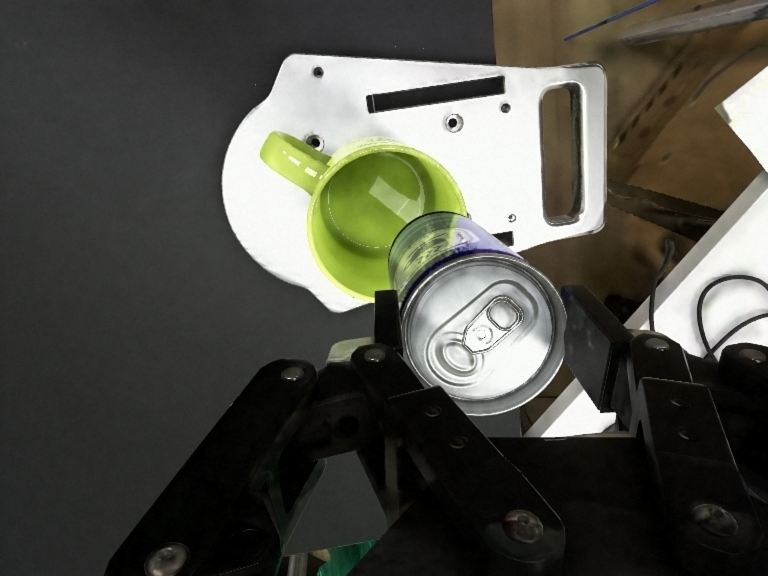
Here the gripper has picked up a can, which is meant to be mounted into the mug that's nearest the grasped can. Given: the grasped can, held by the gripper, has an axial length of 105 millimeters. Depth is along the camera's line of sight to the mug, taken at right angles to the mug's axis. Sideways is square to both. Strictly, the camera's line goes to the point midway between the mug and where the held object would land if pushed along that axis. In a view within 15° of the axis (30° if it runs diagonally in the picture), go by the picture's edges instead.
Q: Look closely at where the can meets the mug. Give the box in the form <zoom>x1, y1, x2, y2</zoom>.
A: <zoom>170, 0, 630, 460</zoom>
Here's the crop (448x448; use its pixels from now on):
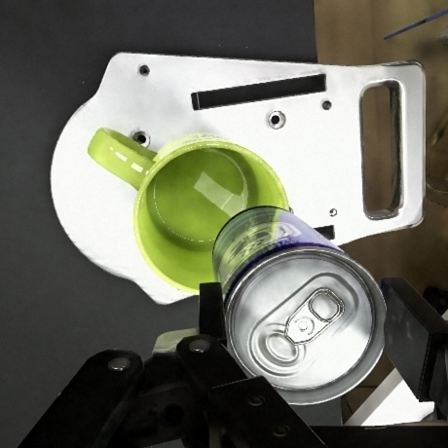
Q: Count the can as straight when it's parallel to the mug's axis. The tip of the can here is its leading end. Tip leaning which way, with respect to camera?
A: Away from the camera.
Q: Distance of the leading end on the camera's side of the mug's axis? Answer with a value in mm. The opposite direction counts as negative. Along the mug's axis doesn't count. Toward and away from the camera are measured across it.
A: -21.4
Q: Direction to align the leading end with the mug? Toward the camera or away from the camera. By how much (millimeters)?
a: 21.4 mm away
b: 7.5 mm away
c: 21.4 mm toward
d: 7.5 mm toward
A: c
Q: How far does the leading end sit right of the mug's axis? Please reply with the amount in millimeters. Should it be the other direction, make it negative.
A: 15.3
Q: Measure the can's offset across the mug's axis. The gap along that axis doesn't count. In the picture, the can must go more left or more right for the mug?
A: More left
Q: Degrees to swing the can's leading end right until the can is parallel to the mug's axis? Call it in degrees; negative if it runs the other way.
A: -1
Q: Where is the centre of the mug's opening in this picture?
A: [212, 222]
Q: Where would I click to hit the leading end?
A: [263, 257]
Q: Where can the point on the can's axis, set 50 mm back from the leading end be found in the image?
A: [278, 283]
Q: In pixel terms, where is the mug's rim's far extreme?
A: [244, 283]
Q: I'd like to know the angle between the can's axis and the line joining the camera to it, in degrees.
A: 14 deg
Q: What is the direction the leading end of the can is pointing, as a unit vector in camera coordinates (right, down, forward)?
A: [-0.02, -0.26, 0.97]
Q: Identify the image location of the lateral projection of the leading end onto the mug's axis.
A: [217, 235]
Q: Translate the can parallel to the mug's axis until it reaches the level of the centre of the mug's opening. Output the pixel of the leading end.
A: [254, 242]
